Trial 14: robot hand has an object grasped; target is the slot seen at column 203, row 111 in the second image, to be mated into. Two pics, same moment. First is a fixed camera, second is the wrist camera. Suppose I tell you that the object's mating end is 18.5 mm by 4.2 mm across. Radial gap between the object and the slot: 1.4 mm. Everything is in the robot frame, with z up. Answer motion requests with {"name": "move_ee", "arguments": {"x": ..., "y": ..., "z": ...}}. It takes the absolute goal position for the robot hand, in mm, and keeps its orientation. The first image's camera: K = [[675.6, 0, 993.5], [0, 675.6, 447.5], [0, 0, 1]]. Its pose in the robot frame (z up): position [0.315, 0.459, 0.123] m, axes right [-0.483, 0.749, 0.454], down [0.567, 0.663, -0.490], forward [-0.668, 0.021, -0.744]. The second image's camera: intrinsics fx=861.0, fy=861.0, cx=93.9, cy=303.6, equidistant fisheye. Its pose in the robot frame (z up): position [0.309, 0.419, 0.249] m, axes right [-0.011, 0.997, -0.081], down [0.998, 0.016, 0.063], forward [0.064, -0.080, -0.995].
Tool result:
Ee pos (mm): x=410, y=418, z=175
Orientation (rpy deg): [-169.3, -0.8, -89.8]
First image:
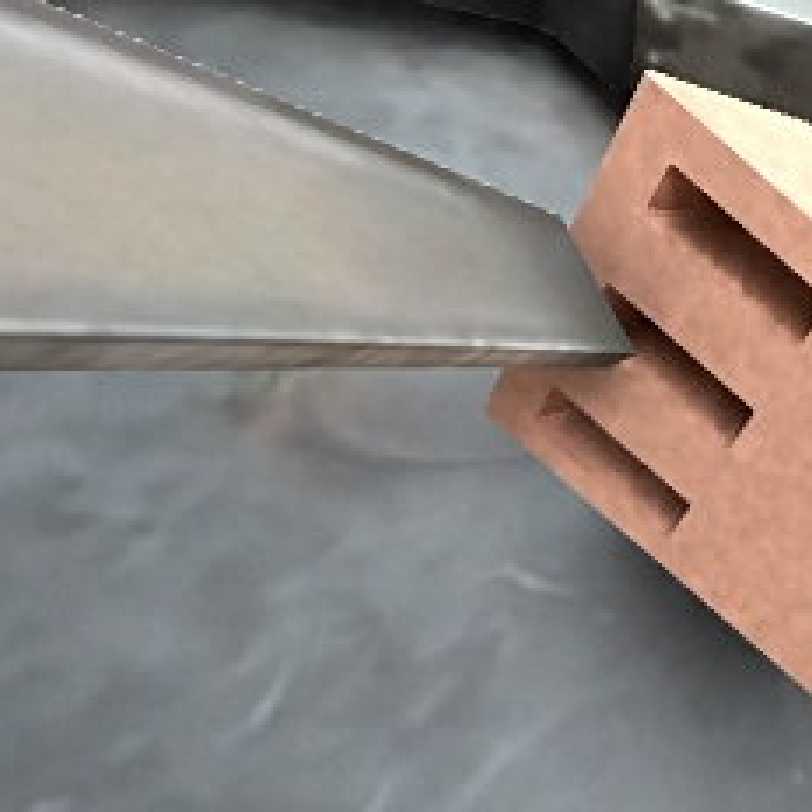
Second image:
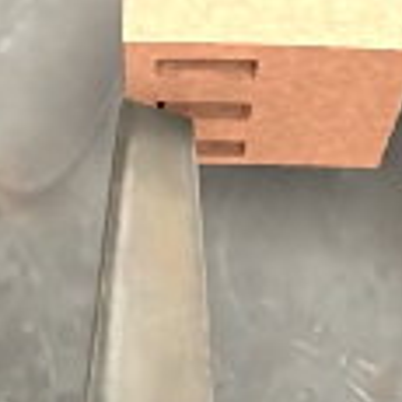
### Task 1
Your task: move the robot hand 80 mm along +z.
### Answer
{"name": "move_ee", "arguments": {"x": 410, "y": 418, "z": 255}}
